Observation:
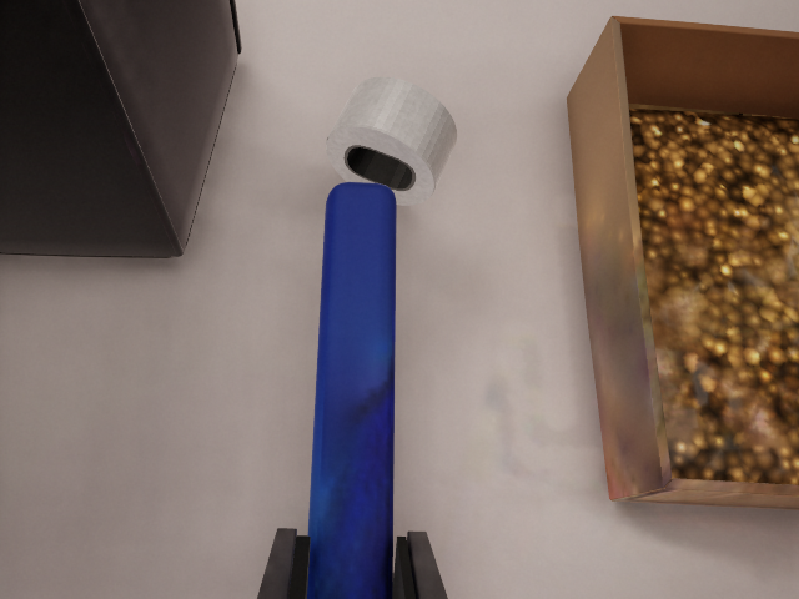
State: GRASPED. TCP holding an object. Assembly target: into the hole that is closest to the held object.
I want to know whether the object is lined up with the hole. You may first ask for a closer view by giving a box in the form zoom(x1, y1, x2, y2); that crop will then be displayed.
zoom(90, 10, 490, 410)
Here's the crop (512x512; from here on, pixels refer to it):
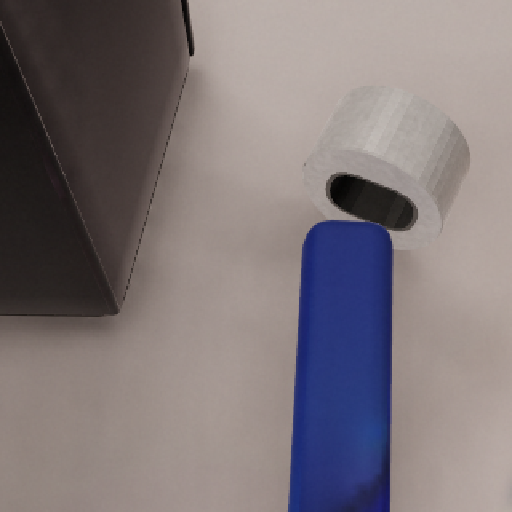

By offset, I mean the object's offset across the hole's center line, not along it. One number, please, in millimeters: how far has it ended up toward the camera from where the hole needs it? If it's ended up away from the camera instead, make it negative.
+2 mm

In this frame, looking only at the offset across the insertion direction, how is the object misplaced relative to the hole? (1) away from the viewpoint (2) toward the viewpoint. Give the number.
2

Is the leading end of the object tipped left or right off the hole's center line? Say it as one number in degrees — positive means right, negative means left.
-21

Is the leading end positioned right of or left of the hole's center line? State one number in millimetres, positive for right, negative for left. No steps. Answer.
-2

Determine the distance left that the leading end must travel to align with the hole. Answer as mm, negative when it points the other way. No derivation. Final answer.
-2
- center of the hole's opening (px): x=371, y=202
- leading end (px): x=348, y=226
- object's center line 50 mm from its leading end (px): x=340, y=454
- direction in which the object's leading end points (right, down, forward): [0.01, -0.93, 0.36]
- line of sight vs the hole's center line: 58°
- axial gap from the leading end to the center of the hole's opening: 9 mm
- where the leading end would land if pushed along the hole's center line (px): x=365, y=193
